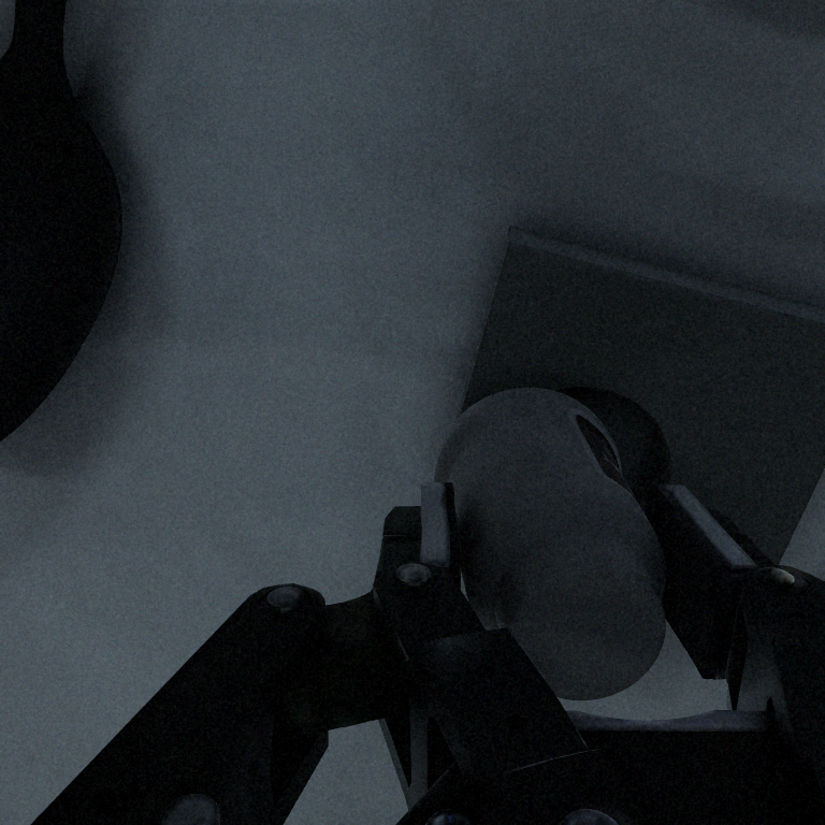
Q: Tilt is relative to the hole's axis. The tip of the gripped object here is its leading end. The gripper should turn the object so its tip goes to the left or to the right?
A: So the tip goes to the right.
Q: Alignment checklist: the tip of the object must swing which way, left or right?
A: right
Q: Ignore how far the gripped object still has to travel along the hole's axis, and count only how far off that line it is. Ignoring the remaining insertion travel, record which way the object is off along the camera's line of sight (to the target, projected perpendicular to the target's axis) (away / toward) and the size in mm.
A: Toward, 6.6 mm
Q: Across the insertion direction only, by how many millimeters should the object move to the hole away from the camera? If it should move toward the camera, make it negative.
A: +6.6 mm
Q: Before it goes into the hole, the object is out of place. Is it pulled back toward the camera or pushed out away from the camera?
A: Pulled back
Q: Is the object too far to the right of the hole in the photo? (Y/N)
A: N
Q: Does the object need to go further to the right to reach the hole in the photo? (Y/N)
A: Y
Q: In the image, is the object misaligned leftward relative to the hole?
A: Yes
